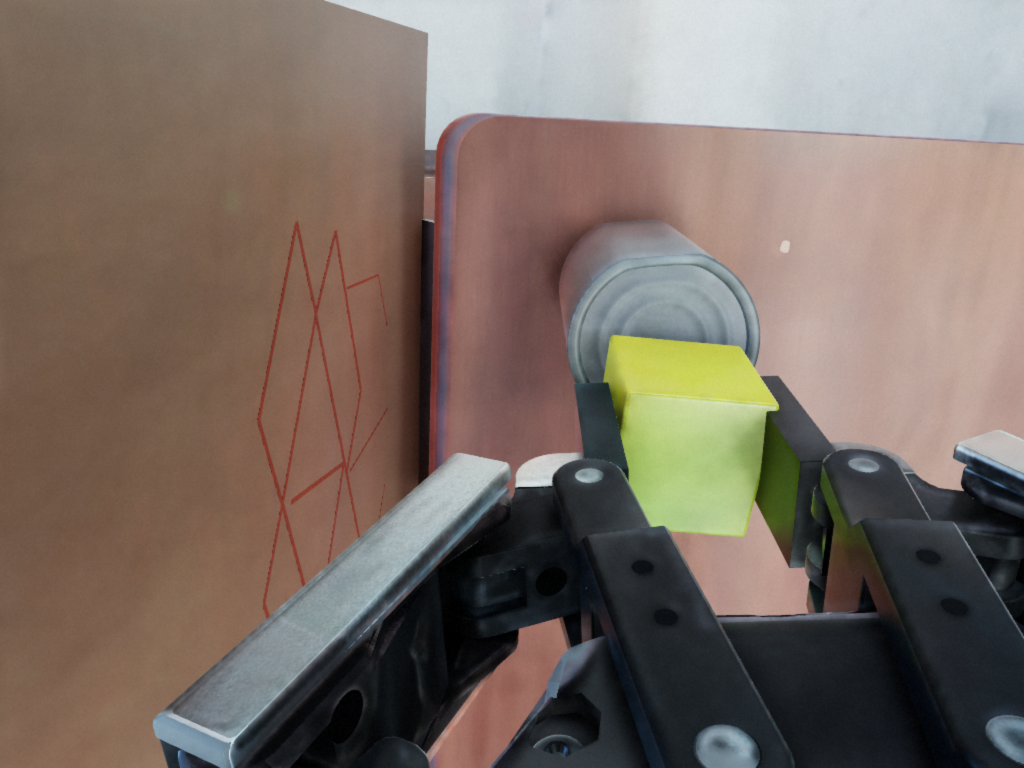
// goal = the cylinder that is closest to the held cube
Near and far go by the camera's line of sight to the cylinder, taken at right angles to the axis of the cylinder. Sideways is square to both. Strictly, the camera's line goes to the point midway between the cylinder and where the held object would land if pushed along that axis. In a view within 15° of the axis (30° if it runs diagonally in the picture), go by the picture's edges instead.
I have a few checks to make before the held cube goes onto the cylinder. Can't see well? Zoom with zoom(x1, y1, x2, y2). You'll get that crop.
zoom(460, 180, 860, 580)
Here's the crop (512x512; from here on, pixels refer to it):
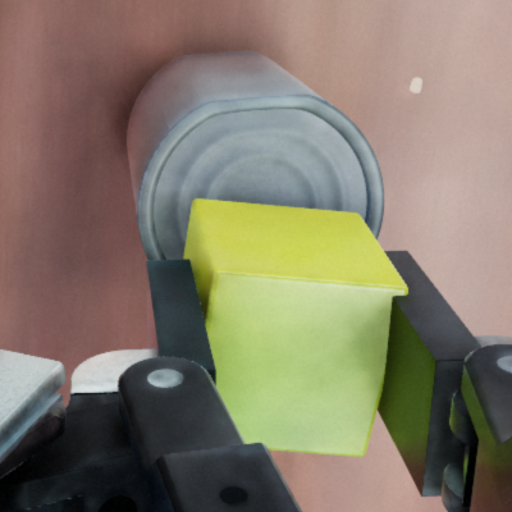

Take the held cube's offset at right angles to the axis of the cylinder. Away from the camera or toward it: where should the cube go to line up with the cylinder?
Toward it

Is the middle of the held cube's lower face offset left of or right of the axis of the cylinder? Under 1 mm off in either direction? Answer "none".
left

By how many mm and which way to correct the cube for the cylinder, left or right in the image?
5.8 mm right

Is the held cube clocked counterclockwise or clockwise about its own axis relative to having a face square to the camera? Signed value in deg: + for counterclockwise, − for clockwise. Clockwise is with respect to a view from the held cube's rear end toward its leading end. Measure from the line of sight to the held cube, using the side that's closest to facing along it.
-28.0

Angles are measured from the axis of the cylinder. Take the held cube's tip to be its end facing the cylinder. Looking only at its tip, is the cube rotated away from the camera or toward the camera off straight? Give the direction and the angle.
Toward the camera, 6.6°

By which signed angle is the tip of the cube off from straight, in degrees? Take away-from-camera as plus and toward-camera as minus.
-6.6°
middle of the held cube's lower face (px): (261, 283)
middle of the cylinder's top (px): (260, 209)
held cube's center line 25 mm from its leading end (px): (288, 356)
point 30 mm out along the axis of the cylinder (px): (291, 263)
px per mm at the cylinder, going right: 5.8
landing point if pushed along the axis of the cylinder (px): (256, 274)
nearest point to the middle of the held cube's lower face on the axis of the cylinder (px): (264, 217)
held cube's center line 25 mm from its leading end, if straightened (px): (286, 338)
